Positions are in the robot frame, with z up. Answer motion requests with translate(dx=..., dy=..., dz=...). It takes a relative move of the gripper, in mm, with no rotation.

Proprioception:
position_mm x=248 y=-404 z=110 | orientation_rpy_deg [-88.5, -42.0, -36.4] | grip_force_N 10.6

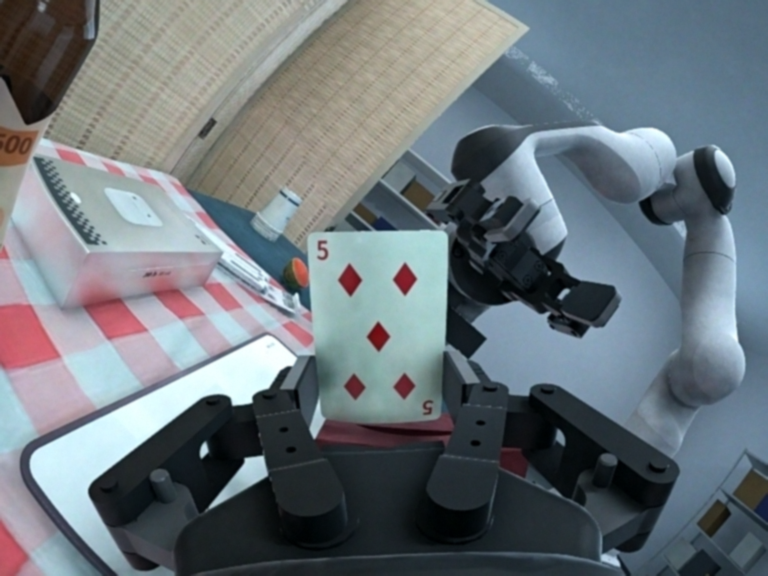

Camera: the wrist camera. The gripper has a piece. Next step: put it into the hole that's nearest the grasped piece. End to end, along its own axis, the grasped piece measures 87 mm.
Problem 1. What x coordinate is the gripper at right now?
248 mm
